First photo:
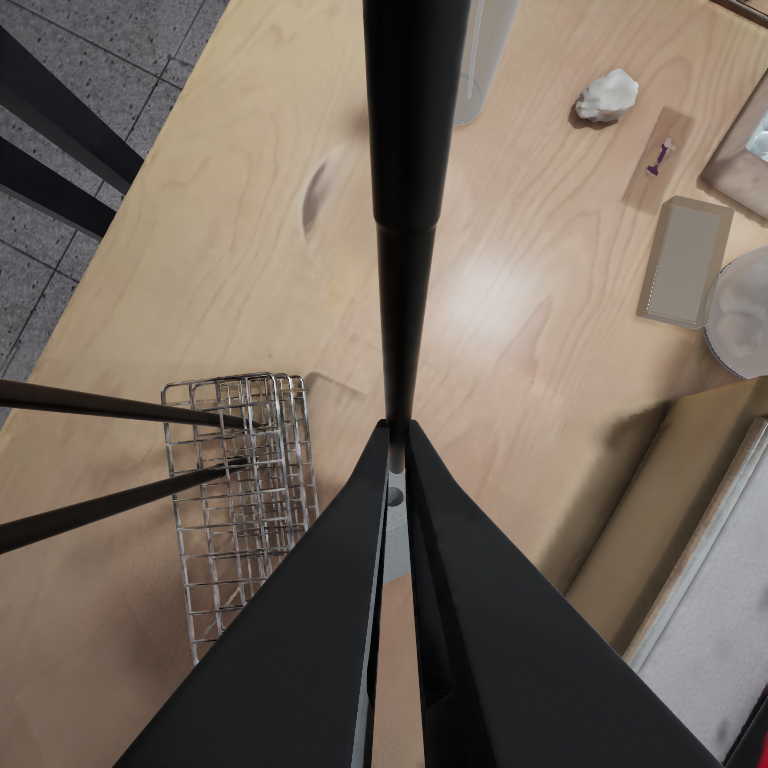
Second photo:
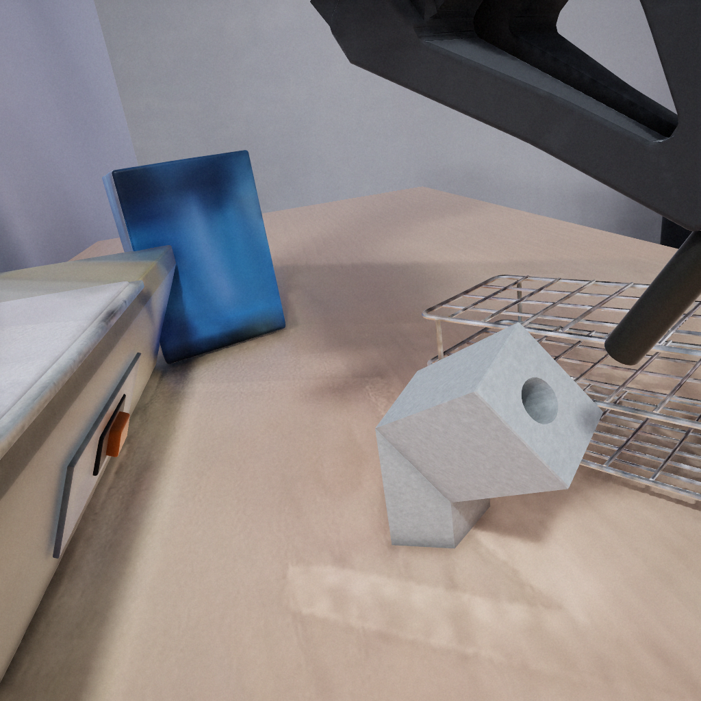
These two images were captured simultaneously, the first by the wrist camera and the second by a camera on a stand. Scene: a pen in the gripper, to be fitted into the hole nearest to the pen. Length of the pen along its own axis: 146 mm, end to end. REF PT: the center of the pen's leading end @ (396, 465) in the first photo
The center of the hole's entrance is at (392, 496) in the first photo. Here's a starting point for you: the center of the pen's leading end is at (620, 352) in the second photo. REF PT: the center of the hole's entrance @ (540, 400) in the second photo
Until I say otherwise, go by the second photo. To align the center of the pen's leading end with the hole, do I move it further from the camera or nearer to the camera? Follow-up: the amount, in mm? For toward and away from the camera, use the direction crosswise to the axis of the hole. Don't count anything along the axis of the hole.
2.5 mm further
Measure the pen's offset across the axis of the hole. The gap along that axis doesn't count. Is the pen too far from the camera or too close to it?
Too close to the camera, by 2.5 mm.
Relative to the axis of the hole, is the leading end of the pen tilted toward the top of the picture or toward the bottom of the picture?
down
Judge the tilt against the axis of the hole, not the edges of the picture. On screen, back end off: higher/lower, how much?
Higher, 26°
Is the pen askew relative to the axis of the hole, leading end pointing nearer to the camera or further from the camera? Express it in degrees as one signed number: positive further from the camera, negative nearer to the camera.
4
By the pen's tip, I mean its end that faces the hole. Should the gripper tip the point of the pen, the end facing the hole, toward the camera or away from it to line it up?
Toward the camera
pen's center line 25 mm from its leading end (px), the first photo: (397, 445)
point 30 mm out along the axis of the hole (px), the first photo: (392, 453)
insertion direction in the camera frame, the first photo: [0.01, 0.86, 0.51]
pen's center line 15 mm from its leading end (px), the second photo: (665, 299)
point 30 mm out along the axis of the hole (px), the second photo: (648, 367)
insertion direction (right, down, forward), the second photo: [-0.45, 0.30, 0.84]
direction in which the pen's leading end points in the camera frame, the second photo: [-0.21, 0.67, 0.71]
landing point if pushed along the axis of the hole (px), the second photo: (526, 385)
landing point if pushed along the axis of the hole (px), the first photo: (395, 504)
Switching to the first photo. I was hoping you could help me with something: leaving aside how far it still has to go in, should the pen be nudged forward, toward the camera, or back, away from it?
back
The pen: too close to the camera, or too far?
Too close
